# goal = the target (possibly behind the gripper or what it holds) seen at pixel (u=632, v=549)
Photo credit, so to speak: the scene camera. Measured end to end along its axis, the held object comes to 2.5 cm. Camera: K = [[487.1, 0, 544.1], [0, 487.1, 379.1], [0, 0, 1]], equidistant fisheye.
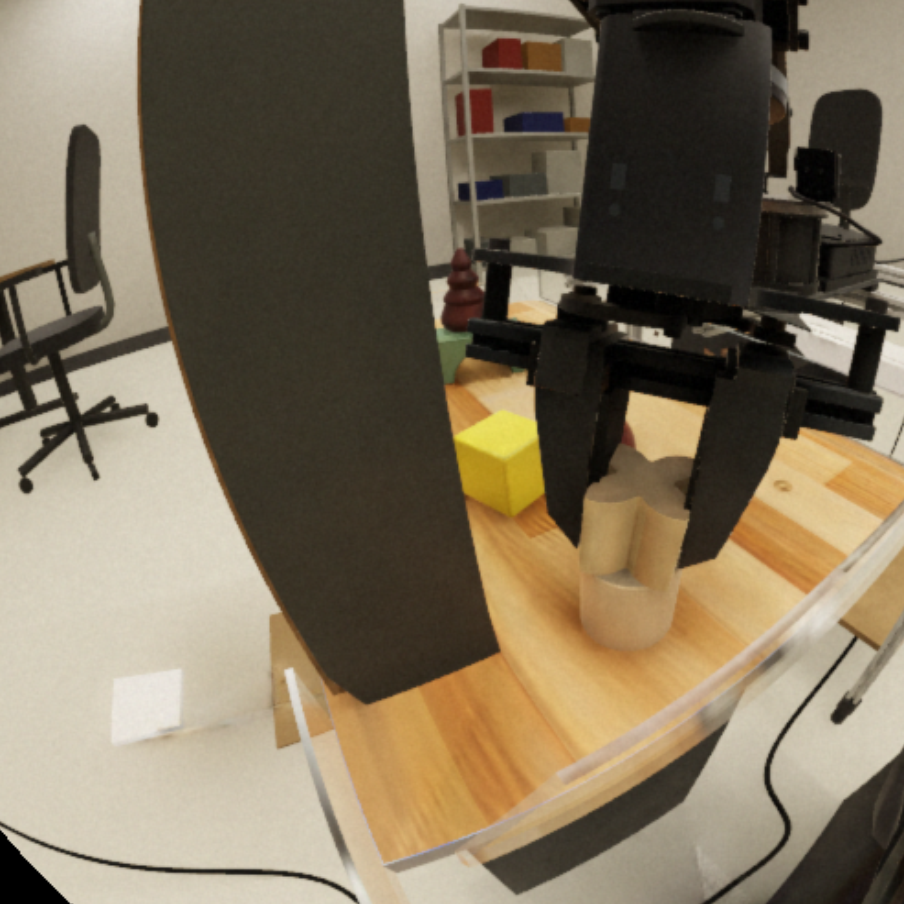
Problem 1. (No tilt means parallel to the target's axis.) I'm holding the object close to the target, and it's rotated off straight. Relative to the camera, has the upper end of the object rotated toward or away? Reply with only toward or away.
toward

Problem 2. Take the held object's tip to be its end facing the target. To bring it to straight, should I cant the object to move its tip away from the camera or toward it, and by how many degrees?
Tip toward the camera, 3°

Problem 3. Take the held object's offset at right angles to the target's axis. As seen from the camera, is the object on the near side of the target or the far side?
near

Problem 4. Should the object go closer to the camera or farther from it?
Farther

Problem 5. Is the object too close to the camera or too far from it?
Too close

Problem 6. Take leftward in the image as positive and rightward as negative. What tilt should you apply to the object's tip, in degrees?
-4°

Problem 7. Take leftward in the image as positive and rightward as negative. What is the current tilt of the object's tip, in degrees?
4°

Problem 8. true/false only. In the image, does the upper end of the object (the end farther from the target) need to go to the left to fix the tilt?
true
